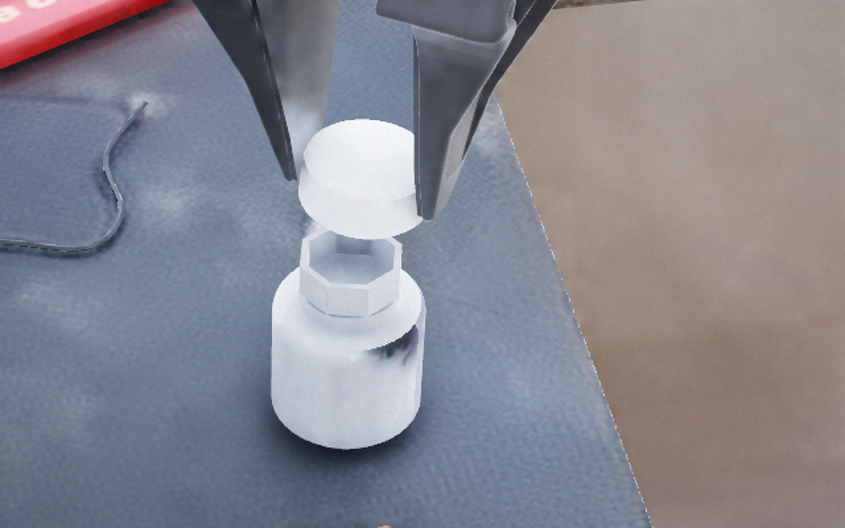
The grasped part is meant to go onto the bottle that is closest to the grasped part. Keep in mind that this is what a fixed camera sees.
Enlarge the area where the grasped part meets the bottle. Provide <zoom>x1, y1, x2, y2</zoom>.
<zoom>270, 140, 480, 350</zoom>
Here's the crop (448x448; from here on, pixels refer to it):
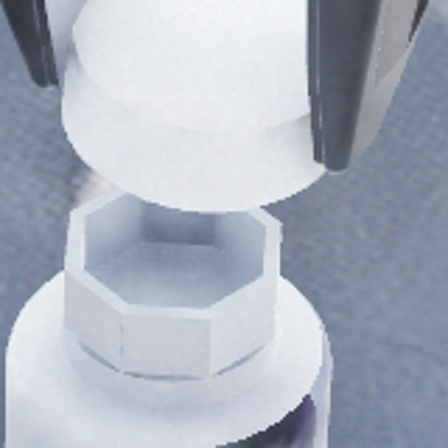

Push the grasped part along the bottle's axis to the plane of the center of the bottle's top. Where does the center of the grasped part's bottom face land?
x=198, y=214

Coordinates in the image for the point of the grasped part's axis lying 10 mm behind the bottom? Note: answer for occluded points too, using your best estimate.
x=210, y=48

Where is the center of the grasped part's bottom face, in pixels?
x=201, y=130

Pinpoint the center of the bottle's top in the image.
x=172, y=245

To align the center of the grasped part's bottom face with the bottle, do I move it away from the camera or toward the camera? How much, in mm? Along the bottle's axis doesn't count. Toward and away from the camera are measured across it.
toward, 4.6 mm

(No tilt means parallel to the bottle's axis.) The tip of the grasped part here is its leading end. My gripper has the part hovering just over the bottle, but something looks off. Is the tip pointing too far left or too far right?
Too far left.

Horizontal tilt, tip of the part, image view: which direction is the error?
Left

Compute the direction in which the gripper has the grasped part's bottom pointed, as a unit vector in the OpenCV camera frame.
[-0.10, 0.75, 0.65]
